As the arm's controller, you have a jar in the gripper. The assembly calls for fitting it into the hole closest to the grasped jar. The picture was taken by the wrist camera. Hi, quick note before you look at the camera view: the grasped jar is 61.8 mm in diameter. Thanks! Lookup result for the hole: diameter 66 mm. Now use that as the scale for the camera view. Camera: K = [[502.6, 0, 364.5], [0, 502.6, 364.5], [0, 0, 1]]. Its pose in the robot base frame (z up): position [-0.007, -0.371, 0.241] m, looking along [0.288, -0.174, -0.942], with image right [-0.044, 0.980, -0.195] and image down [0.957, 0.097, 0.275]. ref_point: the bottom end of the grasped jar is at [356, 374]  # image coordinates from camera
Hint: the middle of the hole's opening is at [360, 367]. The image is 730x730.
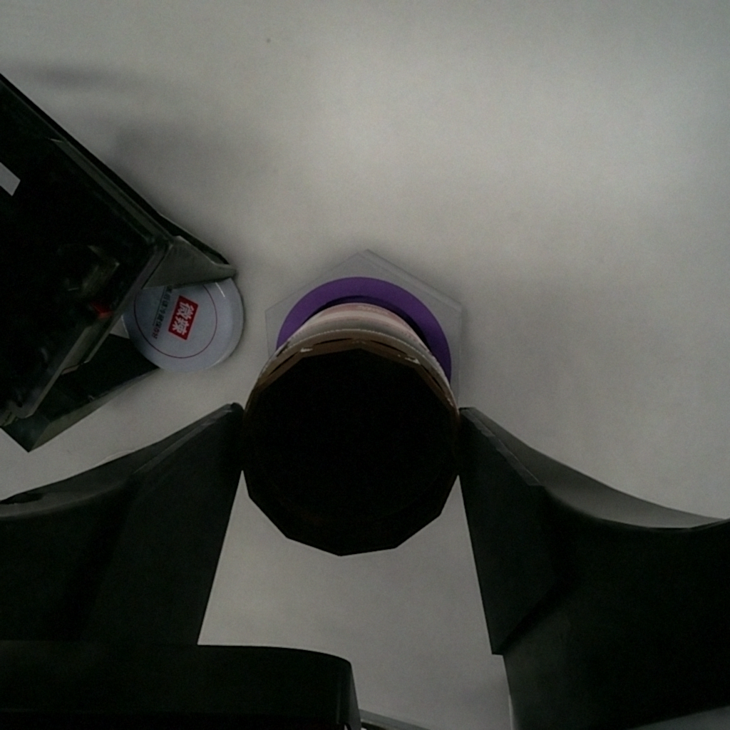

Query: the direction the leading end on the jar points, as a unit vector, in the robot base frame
[0.10, -0.19, -0.98]

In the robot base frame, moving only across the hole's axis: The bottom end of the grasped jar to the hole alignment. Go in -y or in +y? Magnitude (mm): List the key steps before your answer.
Move right ≈ -0.6 mm, along [-0.04, 1.00, 0.00]
Move down in the image ≈ 0.4 mm, along [1.00, 0.04, 0.00]
y: -0.6 × 1.0 + 0.4 × 0.04 = -0.6 mm
So: -y, 0.6 mm

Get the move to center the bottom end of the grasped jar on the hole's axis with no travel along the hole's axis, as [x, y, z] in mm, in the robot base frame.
[0.4, -0.6, 0.0]

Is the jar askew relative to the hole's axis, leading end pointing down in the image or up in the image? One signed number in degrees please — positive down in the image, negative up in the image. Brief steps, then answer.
Leading end at [356, 374]
50 mm back along its center line: [353, 404]
If it were straight, that would be at [325, 416]
The difference has a component of 13.2 px up in the image
At about 2.75 px/mm, that's 13.2 / 2.75 = 4.8 mm
Its tail end leans asin(4.8 / 50) = 6° that way, so its leading end points down in the image
So: 6

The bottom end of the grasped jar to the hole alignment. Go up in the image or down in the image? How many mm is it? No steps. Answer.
Down, 0.4 mm

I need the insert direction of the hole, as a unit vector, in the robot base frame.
[0.00, 0.00, -1.00]

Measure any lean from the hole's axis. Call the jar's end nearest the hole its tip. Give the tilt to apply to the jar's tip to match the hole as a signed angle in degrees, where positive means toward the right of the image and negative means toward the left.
+11°

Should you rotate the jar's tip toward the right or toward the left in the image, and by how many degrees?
Toward the right, 11°
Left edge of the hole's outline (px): [291, 363]
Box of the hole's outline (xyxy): [291, 295, 432, 433]
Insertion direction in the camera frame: [0.19, -0.27, 0.94]
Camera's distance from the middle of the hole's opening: 23.0 cm
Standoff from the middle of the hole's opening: 11.8 mm
